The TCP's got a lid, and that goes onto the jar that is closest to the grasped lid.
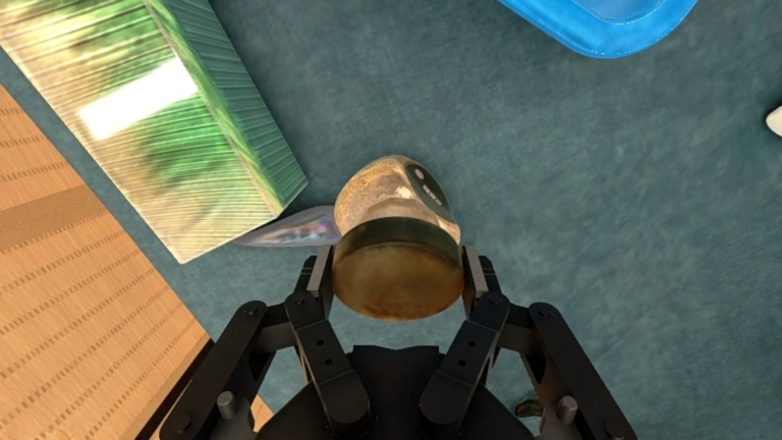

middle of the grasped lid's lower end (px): (397, 259)
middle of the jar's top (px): (399, 248)
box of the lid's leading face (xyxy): [334, 215, 460, 295]
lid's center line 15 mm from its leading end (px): (397, 283)
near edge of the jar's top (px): (398, 203)
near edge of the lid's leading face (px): (395, 214)
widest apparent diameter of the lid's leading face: 126 px
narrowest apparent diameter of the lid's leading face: 80 px
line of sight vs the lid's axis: 51 degrees
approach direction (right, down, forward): [0.01, -0.33, 0.94]
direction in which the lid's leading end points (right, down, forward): [0.02, -0.71, 0.71]
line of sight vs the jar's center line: 24 degrees
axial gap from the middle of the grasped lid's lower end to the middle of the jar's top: 36.4 mm
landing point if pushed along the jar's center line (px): (397, 234)
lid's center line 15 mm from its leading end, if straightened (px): (397, 273)
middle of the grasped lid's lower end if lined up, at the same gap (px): (399, 276)

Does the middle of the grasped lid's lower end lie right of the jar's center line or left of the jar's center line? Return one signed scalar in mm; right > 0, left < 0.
-1.0

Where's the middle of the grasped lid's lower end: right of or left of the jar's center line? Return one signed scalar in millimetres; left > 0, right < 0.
1.0

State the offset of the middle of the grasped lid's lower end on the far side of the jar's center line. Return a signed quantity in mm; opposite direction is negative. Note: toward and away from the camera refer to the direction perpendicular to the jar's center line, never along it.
-9.7

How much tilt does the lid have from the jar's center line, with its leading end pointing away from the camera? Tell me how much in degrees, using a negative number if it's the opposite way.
-26

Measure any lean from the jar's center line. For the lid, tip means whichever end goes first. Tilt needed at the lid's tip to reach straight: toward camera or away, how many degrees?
Away, 26°
